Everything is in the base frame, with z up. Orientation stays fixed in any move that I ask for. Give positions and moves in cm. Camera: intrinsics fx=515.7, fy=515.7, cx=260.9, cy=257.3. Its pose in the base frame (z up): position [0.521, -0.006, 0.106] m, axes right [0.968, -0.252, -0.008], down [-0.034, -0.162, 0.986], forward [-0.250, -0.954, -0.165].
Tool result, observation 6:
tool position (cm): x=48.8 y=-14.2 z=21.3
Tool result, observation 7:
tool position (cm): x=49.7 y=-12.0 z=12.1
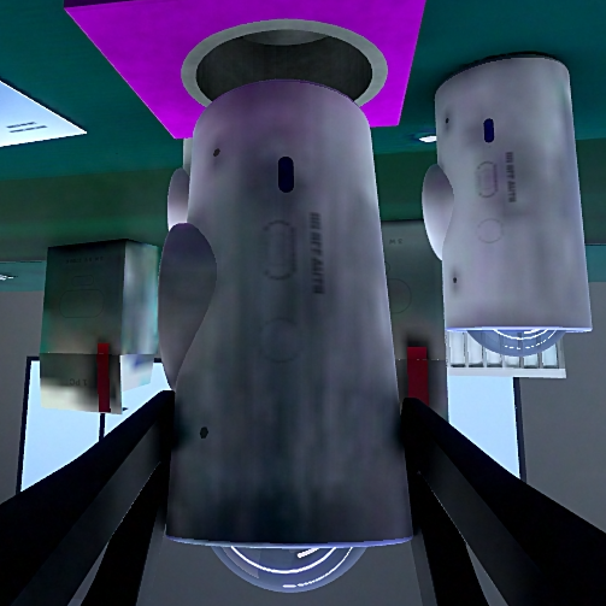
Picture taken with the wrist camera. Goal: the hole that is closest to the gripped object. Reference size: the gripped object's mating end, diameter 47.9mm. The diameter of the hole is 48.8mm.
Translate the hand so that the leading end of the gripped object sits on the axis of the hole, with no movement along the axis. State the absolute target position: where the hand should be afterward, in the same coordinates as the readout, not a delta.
x=49.8 y=-12.0 z=12.1

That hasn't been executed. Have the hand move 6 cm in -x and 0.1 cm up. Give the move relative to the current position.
x=-6.0 y=0.0 z=0.1

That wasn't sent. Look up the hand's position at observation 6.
x=48.8 y=-14.2 z=21.3
